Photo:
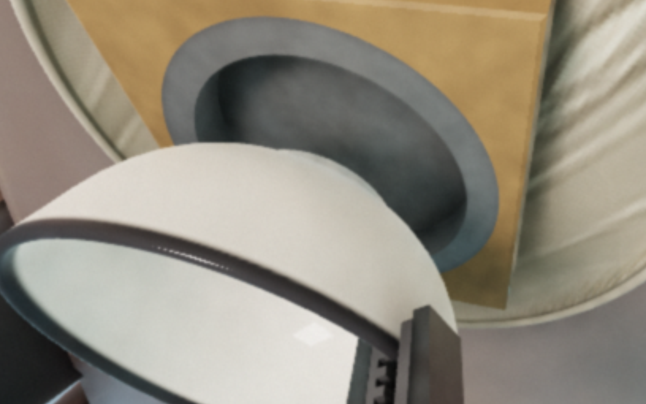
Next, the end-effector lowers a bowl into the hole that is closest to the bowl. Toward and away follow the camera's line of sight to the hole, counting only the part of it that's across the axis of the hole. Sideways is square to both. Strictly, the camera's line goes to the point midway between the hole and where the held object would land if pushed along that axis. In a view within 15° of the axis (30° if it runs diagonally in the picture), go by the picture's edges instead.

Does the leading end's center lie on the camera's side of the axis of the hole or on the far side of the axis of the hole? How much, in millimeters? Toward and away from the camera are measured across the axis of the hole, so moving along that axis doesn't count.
Far side, 13 mm
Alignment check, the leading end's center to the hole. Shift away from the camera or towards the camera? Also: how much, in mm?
Towards, 13 mm
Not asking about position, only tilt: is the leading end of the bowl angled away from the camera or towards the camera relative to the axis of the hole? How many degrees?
Away, 1 degree
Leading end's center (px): [319, 208]
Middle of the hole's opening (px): [331, 181]
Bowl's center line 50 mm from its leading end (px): [252, 350]
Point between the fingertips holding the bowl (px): [410, 337]
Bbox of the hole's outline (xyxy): [194, 55, 467, 264]
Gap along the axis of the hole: 1 mm
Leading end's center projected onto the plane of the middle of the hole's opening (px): [320, 205]
